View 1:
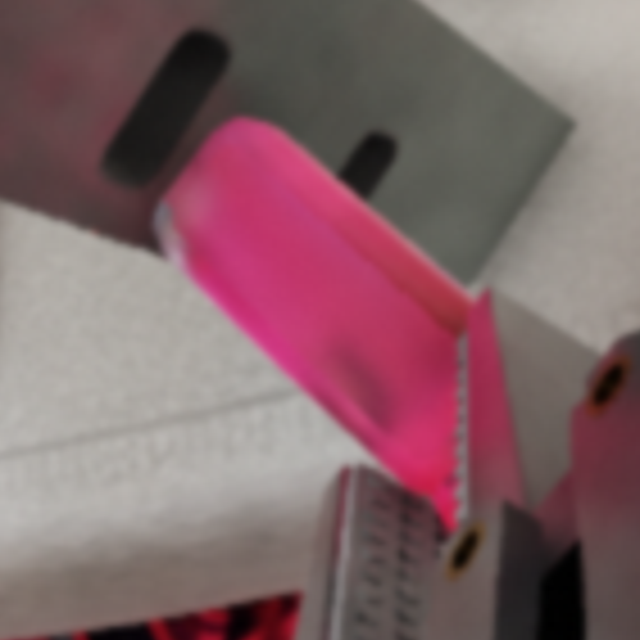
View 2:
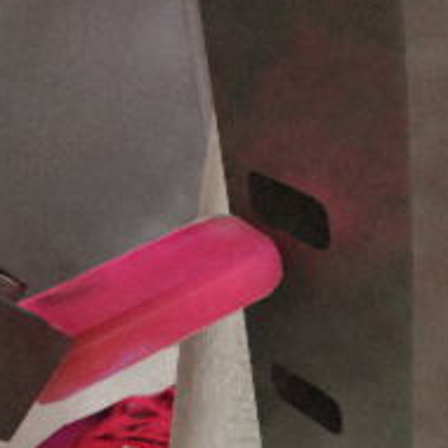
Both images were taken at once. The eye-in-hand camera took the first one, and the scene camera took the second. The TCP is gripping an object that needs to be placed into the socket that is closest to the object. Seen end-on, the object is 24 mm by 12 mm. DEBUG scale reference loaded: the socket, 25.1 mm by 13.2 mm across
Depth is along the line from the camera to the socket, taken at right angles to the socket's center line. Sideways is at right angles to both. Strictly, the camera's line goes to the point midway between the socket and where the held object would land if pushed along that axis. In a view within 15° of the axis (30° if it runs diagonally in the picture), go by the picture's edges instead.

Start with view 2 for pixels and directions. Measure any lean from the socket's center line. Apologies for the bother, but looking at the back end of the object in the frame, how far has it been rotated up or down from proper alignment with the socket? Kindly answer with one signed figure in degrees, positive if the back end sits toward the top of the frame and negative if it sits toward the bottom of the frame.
+4°

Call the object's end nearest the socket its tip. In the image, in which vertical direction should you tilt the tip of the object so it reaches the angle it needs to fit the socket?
Up

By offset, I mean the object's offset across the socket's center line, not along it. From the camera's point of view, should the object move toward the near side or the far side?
Toward the near side.

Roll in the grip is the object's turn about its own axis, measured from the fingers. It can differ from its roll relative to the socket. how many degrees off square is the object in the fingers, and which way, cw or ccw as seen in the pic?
13° cw

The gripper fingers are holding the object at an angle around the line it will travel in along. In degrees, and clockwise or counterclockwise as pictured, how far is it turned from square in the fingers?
13 degrees, clockwise

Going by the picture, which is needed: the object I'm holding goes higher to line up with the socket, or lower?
higher

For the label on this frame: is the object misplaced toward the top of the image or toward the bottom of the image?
Bottom

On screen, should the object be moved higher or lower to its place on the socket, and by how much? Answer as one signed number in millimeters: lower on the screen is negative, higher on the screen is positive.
+2.9 mm

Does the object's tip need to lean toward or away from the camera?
It needs to lean away from the camera.

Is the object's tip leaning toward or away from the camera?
It's leaning toward the camera.

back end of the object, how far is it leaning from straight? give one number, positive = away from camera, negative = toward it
+3°
